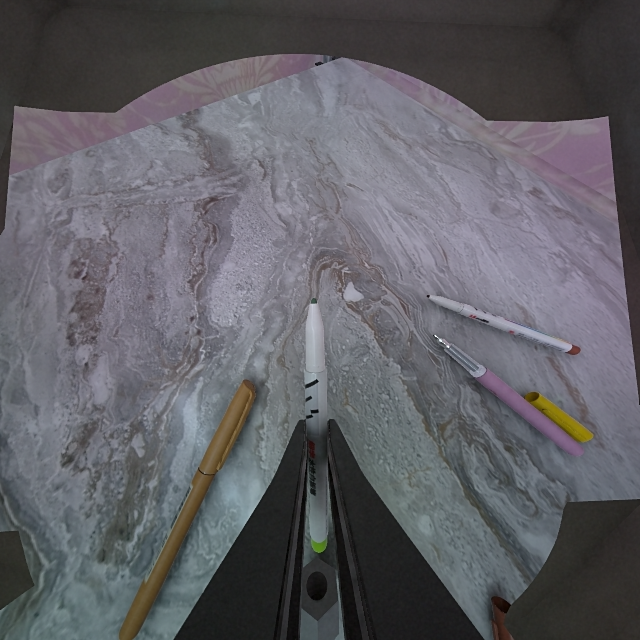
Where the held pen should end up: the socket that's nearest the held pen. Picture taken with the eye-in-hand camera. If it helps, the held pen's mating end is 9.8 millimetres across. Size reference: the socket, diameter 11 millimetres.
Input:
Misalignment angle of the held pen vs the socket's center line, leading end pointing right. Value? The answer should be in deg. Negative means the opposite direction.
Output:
1
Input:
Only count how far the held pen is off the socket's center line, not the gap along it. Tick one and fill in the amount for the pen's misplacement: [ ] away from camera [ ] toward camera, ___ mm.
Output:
Away from camera, 2.7 mm
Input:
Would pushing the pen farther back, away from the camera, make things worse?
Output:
Yes
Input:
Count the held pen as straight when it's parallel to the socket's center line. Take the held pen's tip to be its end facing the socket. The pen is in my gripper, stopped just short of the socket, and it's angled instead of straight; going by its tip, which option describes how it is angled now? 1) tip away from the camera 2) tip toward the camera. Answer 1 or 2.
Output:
1
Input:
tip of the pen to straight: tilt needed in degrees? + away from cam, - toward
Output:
-12°
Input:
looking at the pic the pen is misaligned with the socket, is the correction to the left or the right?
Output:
to the left
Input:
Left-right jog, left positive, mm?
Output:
1.5 mm
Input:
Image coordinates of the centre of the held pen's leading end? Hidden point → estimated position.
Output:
(319, 542)
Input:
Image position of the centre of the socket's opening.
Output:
(316, 585)
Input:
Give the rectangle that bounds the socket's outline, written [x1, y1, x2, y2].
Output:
[306, 571, 327, 600]
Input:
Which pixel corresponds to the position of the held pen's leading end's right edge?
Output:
(327, 541)
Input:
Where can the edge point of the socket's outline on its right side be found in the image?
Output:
(327, 584)
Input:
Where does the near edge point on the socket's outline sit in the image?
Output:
(316, 600)
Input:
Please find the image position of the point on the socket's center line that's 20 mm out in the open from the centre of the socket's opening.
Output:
(316, 544)
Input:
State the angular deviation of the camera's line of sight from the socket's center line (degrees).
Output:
38 deg
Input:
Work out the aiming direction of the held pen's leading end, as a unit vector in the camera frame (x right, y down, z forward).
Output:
[0.02, 0.99, 0.17]
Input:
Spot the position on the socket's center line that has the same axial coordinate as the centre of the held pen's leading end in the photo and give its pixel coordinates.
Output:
(316, 548)
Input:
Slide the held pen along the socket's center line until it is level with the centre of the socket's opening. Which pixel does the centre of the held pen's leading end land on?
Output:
(319, 577)
